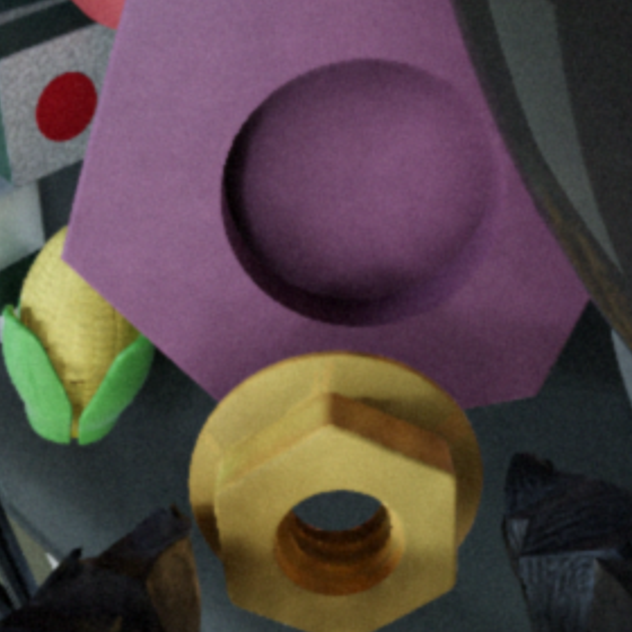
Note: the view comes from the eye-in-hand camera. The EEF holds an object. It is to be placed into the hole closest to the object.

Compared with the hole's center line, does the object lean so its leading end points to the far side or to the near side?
Far side

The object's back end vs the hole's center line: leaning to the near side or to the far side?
Near side

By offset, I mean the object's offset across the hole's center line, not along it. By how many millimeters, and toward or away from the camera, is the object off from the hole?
25.4 mm away from the camera.

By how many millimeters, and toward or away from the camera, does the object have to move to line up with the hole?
25.4 mm toward the camera.
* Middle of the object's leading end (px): (336, 483)
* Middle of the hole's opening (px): (365, 201)
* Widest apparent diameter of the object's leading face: 289 px
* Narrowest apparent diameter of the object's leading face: 247 px
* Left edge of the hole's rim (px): (223, 222)
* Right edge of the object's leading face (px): (480, 463)
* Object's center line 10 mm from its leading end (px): (338, 530)
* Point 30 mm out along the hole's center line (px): (394, 323)
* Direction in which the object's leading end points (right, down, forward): [0.10, -0.27, 0.96]
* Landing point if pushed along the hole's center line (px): (328, 377)
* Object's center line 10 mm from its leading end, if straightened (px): (340, 543)
